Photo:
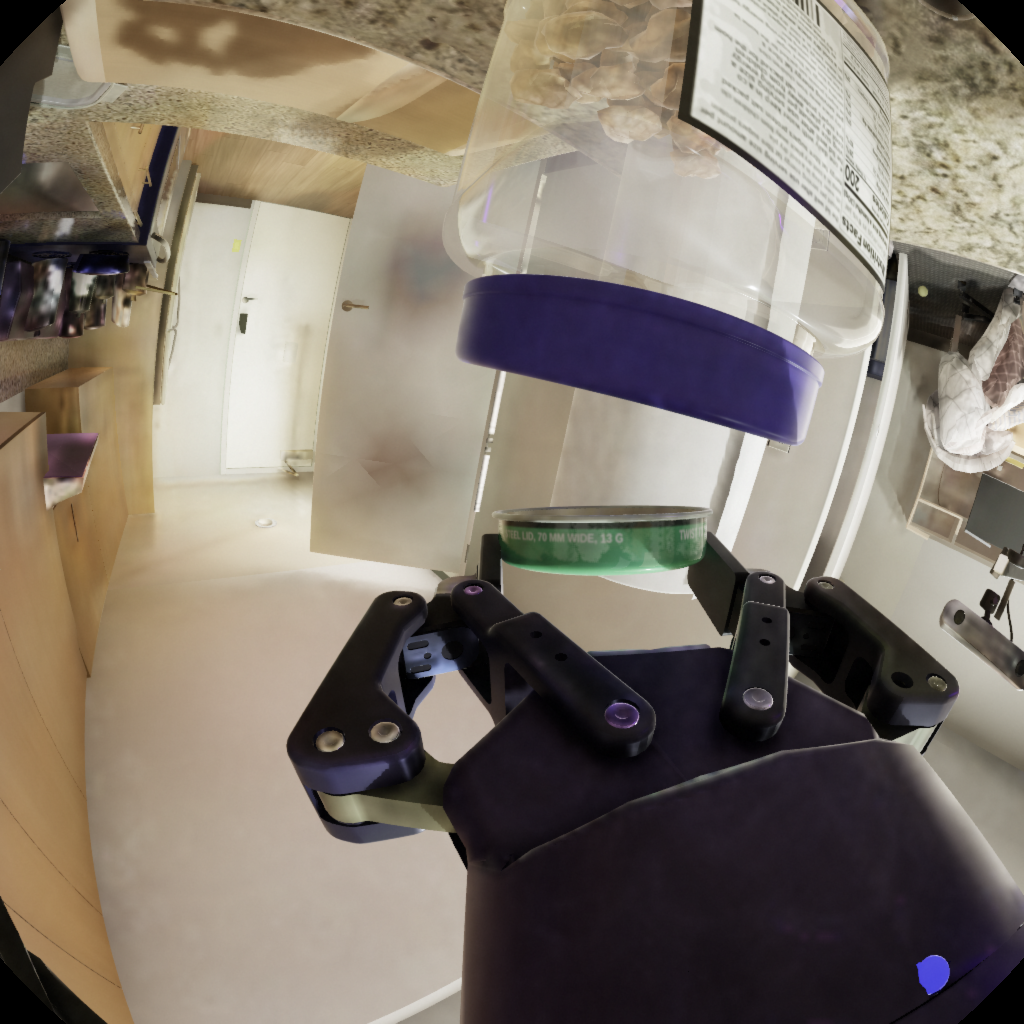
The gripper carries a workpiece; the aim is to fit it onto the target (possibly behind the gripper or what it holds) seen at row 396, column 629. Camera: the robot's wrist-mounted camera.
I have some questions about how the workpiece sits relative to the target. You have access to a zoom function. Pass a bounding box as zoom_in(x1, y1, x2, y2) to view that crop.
zoom_in(350, 90, 930, 670)
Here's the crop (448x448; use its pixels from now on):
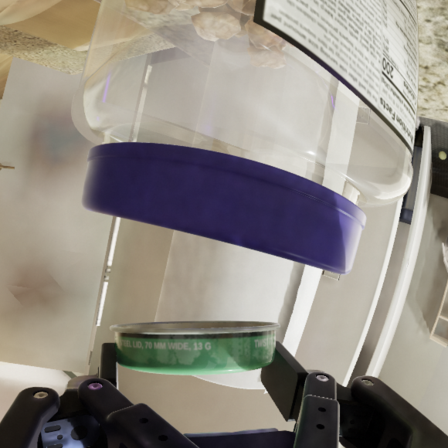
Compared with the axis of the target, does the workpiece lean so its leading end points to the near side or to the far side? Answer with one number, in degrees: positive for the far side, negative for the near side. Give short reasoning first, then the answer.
Leading end at (194, 323)
10 mm back along its center line: (195, 346)
If it were straight, that would be at (189, 344)
The difference has a component of 1.5 px to the near side
At about 0.72 px/mm, that's 1.5 / 0.72 = 2.1 mm
Its back end leans asin(2.1 / 10) = 12° that way, so its leading end points to the far side
Answer: 12
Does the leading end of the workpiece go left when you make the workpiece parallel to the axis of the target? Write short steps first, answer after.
Leading end at (194, 323)
10 mm back along its center line: (195, 346)
If it were straight, that would be at (189, 344)
The difference has a component of 6.1 px right
At about 2.24 px/mm, that's 6.1 / 2.24 = 2.7 mm
Its back end leans asin(2.7 / 10) = 16° that way, so its leading end points left
Answer: no
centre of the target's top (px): (215, 236)
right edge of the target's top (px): (339, 273)
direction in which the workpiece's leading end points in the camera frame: [-0.02, -1.00, -0.04]
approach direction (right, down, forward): [0.20, -0.93, -0.31]
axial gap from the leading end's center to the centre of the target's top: 38.8 mm
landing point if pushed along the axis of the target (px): (216, 237)
